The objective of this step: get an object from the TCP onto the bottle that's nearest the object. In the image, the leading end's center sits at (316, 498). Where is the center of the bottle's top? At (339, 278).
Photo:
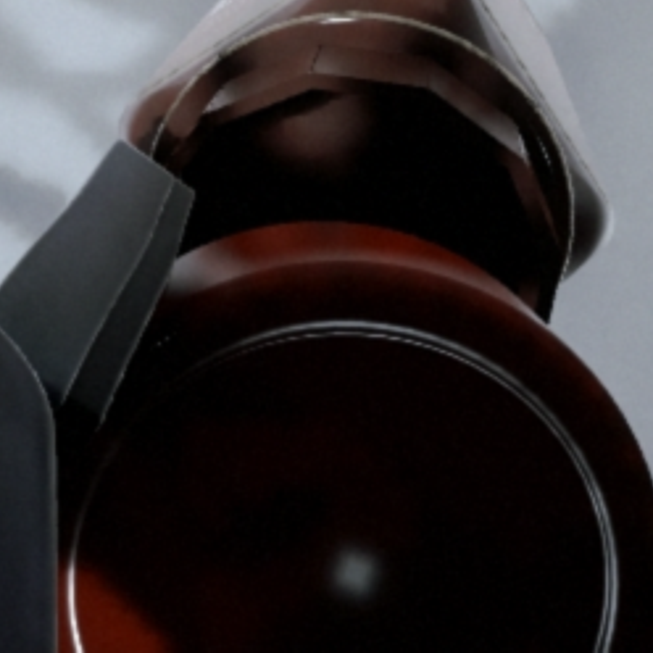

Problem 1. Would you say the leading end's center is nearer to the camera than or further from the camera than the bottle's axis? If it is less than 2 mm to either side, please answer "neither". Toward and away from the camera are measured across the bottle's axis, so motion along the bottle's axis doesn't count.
further
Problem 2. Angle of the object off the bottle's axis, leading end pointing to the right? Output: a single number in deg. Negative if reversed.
-9.4
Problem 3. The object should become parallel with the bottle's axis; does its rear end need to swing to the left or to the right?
left
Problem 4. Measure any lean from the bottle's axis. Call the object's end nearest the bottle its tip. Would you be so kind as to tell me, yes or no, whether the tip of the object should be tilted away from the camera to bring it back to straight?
No
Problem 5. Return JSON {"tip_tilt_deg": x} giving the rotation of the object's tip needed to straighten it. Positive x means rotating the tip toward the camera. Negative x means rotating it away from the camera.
{"tip_tilt_deg": 15.4}
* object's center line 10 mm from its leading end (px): (332, 557)
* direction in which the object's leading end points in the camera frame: [0.01, -0.12, 0.99]
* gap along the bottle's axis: 18.0 mm
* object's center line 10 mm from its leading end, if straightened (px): (302, 587)
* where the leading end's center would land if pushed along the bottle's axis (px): (336, 379)
